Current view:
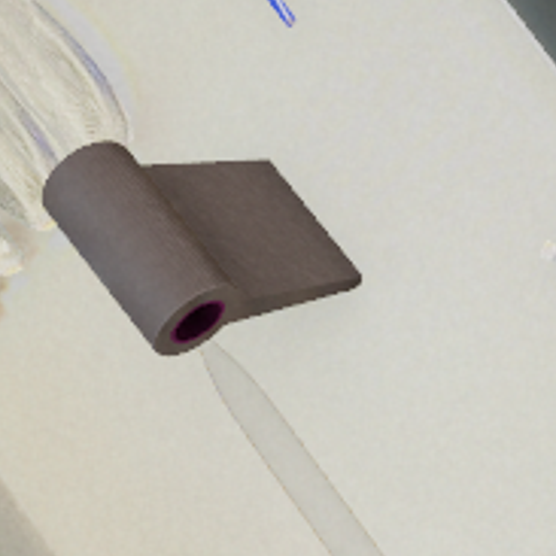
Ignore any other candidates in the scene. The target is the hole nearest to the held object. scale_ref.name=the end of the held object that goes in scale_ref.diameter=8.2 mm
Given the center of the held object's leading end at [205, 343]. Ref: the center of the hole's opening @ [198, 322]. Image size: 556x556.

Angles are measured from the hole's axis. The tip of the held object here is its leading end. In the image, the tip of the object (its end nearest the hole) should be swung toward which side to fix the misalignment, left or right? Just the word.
left
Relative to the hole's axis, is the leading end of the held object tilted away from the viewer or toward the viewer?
away
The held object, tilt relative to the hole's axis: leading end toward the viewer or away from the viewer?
away
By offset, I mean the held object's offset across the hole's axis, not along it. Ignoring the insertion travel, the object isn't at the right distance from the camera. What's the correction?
Bring it closer to the camera.
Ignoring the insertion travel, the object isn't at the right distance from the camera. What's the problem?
It's too far from the camera.
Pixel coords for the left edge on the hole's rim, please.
[175, 339]
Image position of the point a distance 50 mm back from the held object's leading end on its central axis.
[330, 518]
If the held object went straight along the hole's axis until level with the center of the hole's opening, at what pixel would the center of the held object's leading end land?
[198, 335]
